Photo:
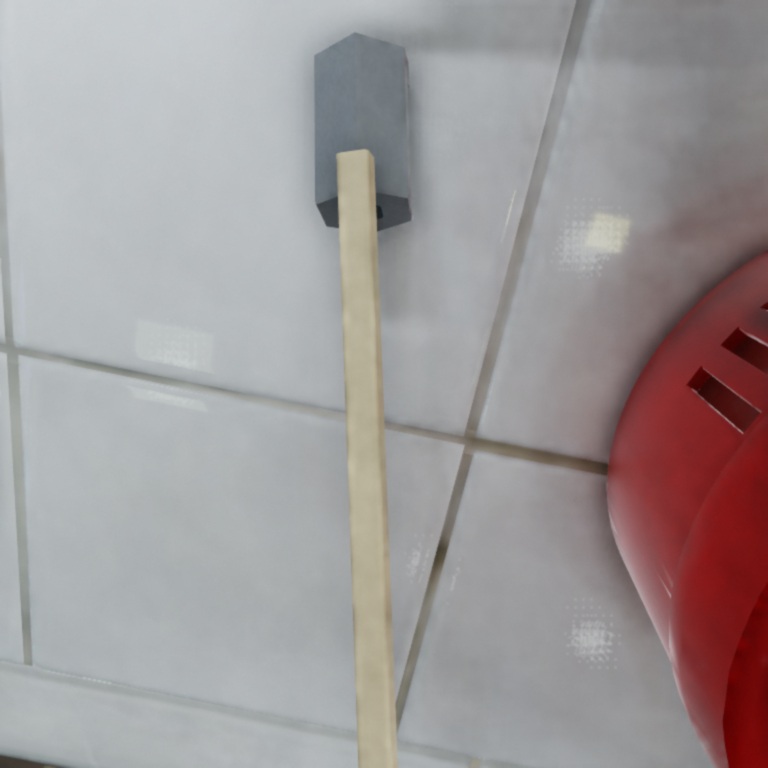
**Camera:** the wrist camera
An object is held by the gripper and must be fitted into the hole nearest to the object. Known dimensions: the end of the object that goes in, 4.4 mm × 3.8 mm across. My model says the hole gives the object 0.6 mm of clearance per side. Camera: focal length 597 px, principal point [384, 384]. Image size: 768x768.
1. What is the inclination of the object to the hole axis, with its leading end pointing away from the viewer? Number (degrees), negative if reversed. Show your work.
If it were straight, the object would be seen about 60° from end-on
It's seen about 69° from end-on
Its rear end leans 69 - 60 = 9° away from the viewer, so its leading end points toward the viewer
Final answer: -9

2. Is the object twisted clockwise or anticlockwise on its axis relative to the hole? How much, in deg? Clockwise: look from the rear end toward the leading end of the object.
9 degrees anticlockwise

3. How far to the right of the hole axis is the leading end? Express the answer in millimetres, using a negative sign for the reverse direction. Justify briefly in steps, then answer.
Leading end at [355, 156], hole at [365, 213]
Gap along the axis ≈ 1.2 mm
Pushed straight in, it lands at [355, 147]
Its miss has a component of 8.5 px to the left
Scale that way ≈ 6.79 px/mm
Offset = 8.5 / 6.79 = 1.3 mm
Final answer: -1.3

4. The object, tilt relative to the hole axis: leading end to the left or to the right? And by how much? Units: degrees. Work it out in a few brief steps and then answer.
Leading end at [355, 156]
50 mm back along its center line: [369, 538]
If it were straight, that would be at [362, 550]
The difference has a component of 7.7 px to the right
At about 8.04 px/mm, that's 7.7 / 8.04 = 1.0 mm
Its rear end leans asin(1.0 / 50) = 1° that way, so its leading end points to the left
Final answer: 1 degree left

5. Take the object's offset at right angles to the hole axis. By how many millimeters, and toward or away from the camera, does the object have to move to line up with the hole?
19.6 mm away from the camera.

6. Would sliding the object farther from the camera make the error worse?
No

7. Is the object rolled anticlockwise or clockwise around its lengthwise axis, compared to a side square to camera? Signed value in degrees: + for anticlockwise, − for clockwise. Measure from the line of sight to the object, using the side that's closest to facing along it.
17

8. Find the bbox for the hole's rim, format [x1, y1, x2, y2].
[345, 205, 383, 220]

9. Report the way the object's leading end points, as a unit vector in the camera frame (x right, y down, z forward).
[-0.04, -1.00, 0.00]

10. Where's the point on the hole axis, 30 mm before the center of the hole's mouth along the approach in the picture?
[368, 394]

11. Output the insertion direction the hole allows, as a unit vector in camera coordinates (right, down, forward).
[-0.02, -0.99, 0.15]

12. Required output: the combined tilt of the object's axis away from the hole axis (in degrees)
9
